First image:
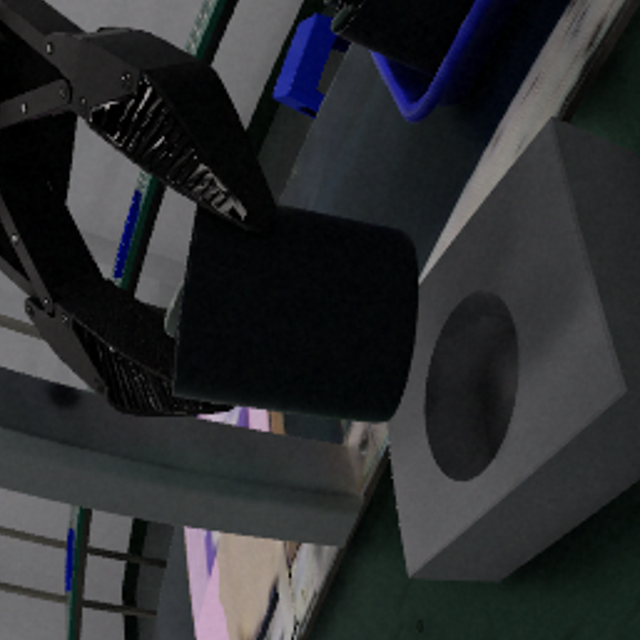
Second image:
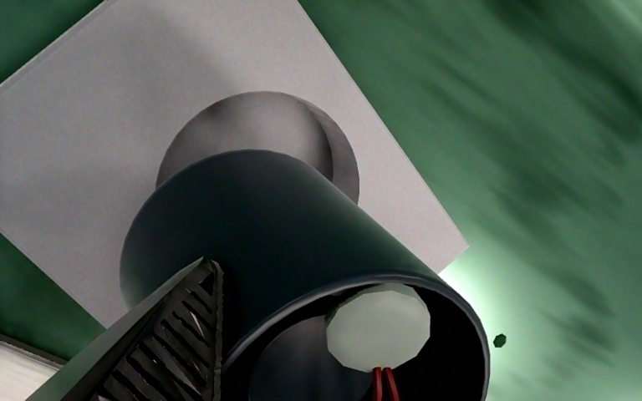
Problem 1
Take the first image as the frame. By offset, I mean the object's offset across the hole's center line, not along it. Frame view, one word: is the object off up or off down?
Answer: up
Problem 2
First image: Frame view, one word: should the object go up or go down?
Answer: down
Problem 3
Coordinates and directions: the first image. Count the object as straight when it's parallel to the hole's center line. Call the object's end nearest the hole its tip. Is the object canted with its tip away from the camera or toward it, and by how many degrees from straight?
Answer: Tip toward the camera, 7.6°
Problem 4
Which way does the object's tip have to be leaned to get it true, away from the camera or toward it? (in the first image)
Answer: Away
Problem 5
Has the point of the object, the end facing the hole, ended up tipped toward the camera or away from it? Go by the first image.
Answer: Toward the camera
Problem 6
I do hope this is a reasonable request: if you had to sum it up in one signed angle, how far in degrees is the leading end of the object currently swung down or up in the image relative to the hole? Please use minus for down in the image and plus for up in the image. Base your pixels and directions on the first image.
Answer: +4.9°
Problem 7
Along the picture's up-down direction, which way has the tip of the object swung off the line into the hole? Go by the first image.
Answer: Upward
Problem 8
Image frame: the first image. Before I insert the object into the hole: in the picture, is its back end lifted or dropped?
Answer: Dropped
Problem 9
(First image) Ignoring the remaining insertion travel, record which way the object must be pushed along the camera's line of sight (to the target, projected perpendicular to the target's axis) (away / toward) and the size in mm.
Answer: Toward, 8.8 mm
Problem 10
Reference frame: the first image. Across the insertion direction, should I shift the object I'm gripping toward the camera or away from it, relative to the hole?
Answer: I should shift it toward the camera.
